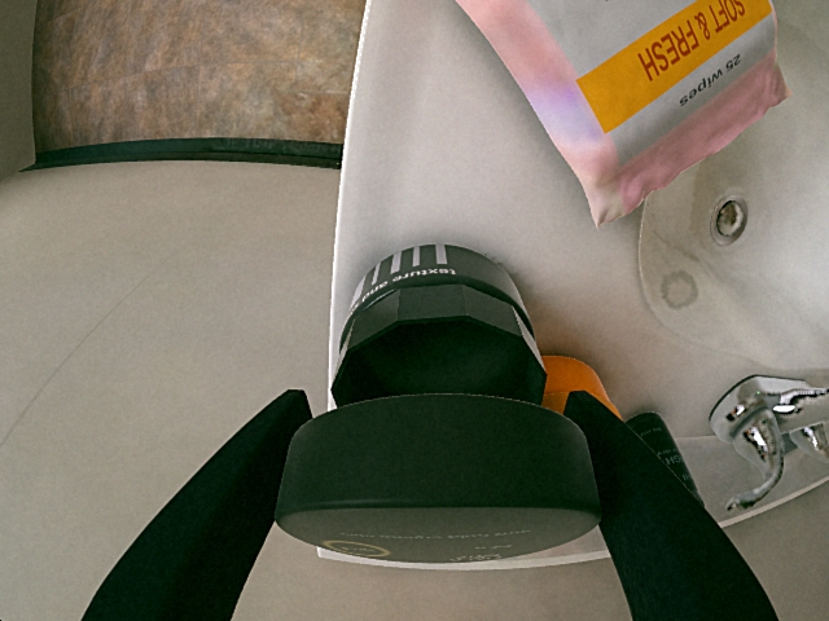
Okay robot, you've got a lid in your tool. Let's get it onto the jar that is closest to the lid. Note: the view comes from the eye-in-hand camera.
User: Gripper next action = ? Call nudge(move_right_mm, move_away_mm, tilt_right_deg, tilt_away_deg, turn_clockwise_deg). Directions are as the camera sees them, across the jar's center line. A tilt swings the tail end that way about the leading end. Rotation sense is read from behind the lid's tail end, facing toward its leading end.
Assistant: nudge(0.9, 3.2, 1, -9, 0)
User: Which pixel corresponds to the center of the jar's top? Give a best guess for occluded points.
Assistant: (439, 404)
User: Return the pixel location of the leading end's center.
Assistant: (438, 470)
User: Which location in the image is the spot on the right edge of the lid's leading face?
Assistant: (579, 461)
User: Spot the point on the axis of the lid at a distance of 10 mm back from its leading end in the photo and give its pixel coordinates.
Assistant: (438, 508)
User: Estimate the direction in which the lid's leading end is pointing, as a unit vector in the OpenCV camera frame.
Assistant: [0.03, -0.68, 0.73]
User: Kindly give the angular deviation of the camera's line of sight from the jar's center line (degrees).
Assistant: 49
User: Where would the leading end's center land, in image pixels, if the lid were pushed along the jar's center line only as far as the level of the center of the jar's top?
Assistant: (436, 397)
